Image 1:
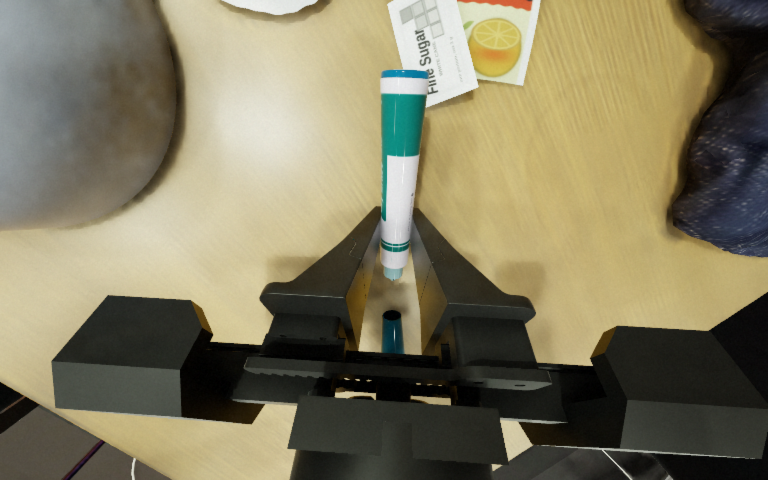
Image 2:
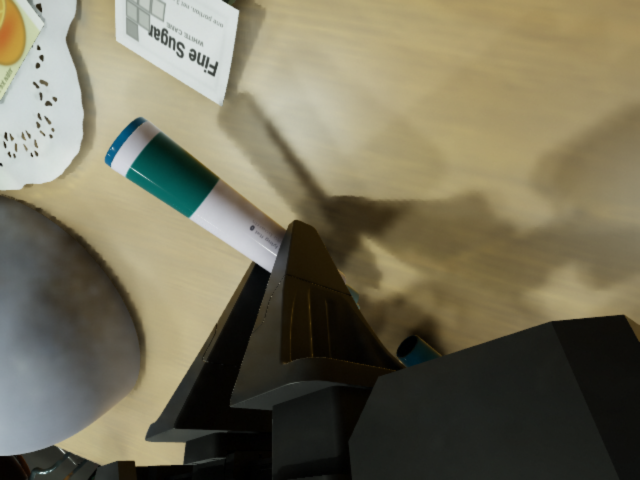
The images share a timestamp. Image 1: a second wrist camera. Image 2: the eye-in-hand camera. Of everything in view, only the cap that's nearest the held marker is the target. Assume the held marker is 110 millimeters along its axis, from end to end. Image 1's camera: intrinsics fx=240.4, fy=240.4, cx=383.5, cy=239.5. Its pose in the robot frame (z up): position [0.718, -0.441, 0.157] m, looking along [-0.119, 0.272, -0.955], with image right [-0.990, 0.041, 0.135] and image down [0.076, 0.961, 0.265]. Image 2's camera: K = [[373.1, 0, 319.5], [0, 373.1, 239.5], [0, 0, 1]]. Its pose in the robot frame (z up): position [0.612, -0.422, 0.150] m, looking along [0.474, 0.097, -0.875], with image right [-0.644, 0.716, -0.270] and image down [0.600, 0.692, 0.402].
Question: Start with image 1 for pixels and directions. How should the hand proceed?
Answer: Tilt the held marker's rear end 3.9° left and 14.8° away from the camera, pivoting on its leading end. Move the held marker 1.4 mm left and 6.3 mm away from the camera. Then push it straight in.
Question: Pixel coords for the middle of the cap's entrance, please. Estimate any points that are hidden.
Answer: [391, 315]
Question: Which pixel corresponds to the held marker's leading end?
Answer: [392, 280]
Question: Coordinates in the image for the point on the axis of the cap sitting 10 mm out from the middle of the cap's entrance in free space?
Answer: [391, 302]
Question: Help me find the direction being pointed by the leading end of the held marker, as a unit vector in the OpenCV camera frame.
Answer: [-0.03, 0.86, 0.52]
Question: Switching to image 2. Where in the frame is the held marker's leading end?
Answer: [358, 309]
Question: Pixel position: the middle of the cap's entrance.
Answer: [406, 346]
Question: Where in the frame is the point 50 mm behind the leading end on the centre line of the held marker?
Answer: [267, 243]
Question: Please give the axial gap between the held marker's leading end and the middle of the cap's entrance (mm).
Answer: 30.0 mm
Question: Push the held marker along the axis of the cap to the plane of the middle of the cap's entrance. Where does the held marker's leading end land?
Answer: [406, 355]
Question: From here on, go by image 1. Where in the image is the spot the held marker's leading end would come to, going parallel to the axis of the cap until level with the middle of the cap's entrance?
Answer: [394, 320]
